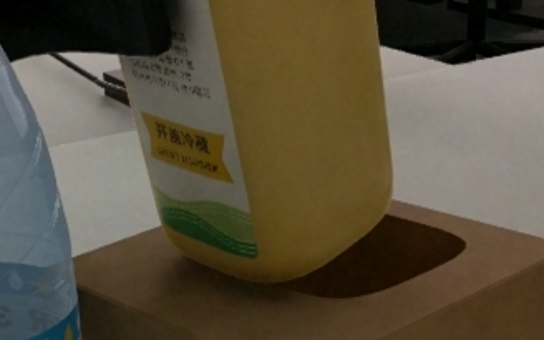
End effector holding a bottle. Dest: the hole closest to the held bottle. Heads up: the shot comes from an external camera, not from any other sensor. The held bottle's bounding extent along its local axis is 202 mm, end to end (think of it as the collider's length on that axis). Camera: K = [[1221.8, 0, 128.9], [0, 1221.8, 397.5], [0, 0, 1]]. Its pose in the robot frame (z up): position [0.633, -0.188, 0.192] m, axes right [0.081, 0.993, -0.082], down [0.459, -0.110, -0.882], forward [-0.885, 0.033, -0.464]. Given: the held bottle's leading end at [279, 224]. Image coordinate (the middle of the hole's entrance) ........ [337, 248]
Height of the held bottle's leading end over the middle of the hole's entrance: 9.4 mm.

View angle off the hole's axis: 69°
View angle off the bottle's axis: 59°
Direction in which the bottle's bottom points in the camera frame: [0.23, 0.76, 0.61]
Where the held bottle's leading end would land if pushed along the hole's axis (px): [280, 252]
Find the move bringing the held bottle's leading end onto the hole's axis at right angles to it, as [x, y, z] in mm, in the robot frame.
[1.4, 18.0, 0.0]
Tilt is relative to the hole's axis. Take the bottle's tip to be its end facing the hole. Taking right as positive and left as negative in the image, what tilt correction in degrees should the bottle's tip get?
-7°
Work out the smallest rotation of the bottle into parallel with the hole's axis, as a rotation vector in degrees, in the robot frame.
[-9, -10, 0]
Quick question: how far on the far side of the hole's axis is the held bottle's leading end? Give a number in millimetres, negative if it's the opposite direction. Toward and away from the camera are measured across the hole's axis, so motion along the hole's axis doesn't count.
-2.3
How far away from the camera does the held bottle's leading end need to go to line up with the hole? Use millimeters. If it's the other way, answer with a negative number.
+2.3
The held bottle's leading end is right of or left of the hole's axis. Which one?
Left
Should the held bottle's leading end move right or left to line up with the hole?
Right
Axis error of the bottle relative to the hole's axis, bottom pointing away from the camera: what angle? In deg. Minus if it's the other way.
+12
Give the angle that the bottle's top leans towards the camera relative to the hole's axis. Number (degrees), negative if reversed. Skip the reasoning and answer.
+12
